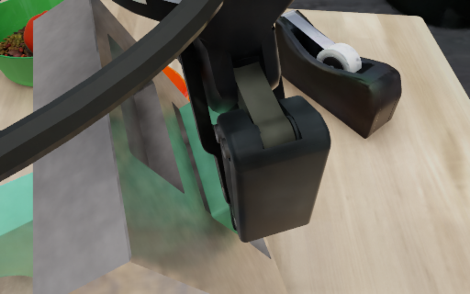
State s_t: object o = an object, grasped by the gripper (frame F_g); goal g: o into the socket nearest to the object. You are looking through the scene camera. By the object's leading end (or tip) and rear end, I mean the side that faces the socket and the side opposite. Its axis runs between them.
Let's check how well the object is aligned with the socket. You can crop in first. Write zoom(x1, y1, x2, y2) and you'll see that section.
zoom(110, 34, 370, 294)
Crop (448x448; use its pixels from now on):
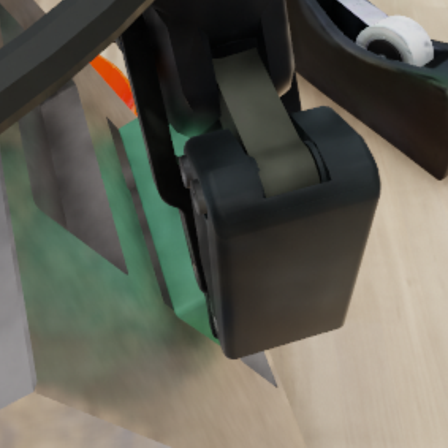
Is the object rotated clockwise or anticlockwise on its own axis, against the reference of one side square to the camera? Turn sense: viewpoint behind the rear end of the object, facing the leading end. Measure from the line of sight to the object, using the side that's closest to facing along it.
Clockwise
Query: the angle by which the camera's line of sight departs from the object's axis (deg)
74.6
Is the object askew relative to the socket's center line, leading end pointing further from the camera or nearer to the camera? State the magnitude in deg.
1.4° further
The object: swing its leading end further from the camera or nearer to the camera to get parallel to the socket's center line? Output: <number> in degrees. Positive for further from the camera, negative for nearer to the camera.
-1.4
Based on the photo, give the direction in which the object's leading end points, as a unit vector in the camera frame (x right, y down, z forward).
[-0.86, 0.48, 0.18]
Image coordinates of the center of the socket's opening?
(160, 226)
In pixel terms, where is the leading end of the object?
(171, 237)
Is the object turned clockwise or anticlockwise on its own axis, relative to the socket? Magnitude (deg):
0.8° anticlockwise
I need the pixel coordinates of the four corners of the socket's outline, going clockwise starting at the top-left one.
(105, 115), (159, 173), (219, 344), (161, 301)
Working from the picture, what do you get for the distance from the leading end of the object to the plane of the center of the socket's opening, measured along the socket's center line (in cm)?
0.18
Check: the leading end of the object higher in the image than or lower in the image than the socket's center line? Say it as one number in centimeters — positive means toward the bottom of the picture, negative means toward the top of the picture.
0.50
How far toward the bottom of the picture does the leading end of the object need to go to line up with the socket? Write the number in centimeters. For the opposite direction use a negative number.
-0.50
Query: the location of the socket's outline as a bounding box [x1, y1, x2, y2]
[105, 115, 219, 344]
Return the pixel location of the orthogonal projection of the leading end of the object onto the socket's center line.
(165, 223)
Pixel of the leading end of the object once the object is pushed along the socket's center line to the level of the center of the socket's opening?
(166, 240)
